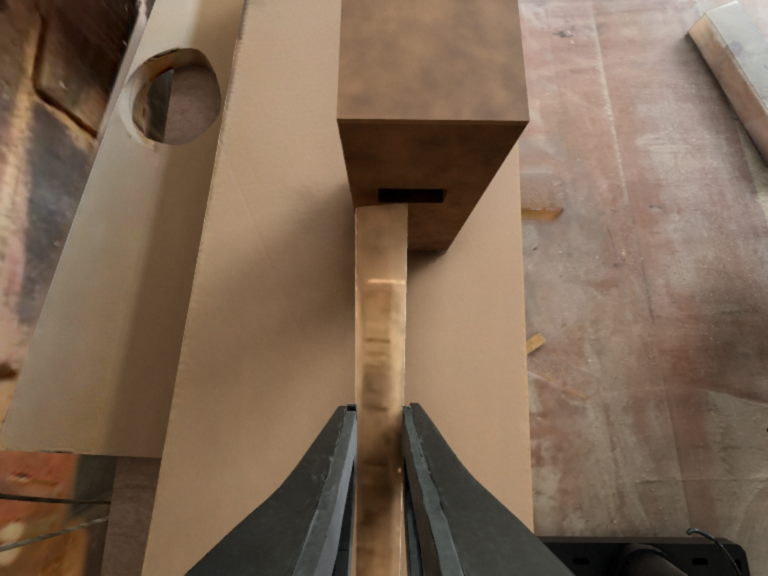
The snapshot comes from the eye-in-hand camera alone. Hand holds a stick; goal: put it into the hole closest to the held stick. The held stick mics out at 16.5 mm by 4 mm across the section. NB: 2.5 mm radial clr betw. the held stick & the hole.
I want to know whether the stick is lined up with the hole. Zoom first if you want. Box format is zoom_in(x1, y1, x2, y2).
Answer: zoom_in(240, 170, 480, 410)
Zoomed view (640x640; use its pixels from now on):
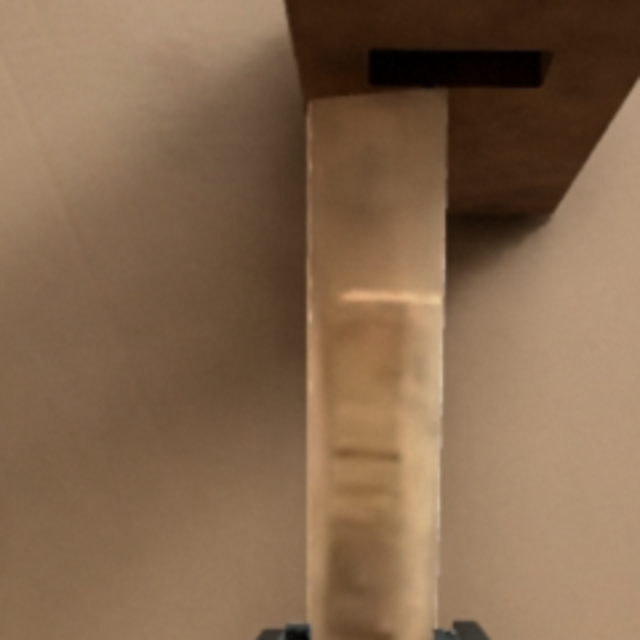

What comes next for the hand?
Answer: Swing the stick's tail end 6° toward the viewer, pivoting on its leading end. Shift the stick 9 mm to the right. Then slide it straight in.

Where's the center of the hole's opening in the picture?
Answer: (457, 69)

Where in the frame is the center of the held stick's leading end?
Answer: (380, 91)

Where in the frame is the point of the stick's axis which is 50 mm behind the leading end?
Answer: (382, 520)

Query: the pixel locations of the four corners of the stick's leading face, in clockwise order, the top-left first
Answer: (311, 85), (449, 85), (446, 97), (314, 98)

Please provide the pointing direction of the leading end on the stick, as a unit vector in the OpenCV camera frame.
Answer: [-0.01, -1.00, 0.10]

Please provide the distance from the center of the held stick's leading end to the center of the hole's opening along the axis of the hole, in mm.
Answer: 2 mm
